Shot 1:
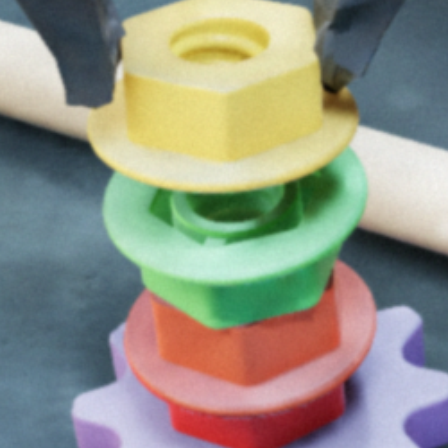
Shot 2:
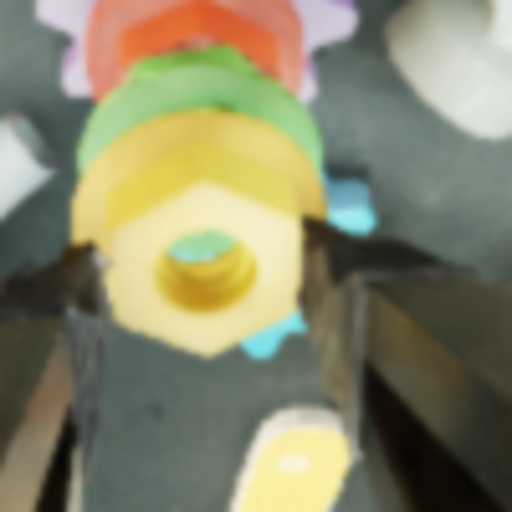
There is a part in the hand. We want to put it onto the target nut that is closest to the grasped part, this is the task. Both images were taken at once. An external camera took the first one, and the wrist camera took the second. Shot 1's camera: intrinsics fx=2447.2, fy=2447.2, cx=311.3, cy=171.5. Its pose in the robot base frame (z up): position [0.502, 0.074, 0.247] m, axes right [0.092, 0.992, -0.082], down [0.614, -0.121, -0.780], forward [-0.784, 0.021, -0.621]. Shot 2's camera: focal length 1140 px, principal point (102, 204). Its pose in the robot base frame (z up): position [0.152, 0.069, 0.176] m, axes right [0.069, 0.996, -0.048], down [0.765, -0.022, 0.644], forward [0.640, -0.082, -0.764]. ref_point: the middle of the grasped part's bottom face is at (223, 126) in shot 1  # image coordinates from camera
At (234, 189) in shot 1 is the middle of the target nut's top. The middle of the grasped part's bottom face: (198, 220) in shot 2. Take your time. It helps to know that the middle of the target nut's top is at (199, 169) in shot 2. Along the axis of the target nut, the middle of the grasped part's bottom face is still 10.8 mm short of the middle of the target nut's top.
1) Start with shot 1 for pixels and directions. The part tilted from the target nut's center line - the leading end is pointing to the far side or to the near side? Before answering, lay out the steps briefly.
If it were straight, the part would be seen about 53° from end-on
It's seen about 61° from end-on
Its rear end leans 61 - 53 = 8° to the far side, so its leading end points to the near side
=> near side

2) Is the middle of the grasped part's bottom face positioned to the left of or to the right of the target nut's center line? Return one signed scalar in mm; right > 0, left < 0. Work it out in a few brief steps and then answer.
Leading end at (223, 126), target nut at (234, 189)
Gap along the axis ≈ 10.8 mm
Pushed straight on, it lands at (232, 191)
Its miss has a component of 2.7 px left
Scale that way ≈ 7.7 px/mm
Offset = 2.7 / 7.7 = 0.4 mm
=> -0.4

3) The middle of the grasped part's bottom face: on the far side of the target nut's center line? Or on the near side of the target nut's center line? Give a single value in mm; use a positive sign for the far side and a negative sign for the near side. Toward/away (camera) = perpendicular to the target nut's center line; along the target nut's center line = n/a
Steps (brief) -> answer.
Shot 1: leading end at (223, 126), target nut at (234, 189)
Shot 2: leading end at (198, 220), target nut at (199, 169)
Let g be the gap along the axis, d the offset away from shot 1's camera, and s the offset to the right in shot 1
s ≈ -0.3 mm
In shot 1 it looks 8.2 mm out along the axis: 0.78 g + 0.62 d = 8.2
In shot 2 it looks 6.9 mm out along the axis: 0.62 g - 0.78 d - 0.01 s = 6.9
Solving: g = 10.7 mm, d = -0.3 mm
=> -0.3

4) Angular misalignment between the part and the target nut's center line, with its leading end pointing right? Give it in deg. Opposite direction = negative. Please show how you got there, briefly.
Leading end at (223, 126)
10 mm back along its center line: (219, 56)
If it were straight, that would be at (215, 62)
The difference has a component of 5.5 px right
At about 8.01 px/mm, that's 5.5 / 8.01 = 0.7 mm
Its rear end leans asin(0.7 / 10) = 4° that way, so its leading end points left
=> -4

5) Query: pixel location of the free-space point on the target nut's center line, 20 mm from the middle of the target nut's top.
(218, 65)

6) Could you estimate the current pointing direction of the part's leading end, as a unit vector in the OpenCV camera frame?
[0.03, 0.86, 0.51]

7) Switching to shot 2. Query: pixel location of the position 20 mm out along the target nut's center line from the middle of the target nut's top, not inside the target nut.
(202, 264)

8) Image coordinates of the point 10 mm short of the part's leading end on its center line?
(204, 262)

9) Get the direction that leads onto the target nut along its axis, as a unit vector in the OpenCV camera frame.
[0.05, -0.64, 0.76]

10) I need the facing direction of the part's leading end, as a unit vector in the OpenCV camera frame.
[-0.01, -0.53, 0.85]

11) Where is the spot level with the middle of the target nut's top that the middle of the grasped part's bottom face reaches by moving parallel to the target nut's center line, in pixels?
(197, 170)
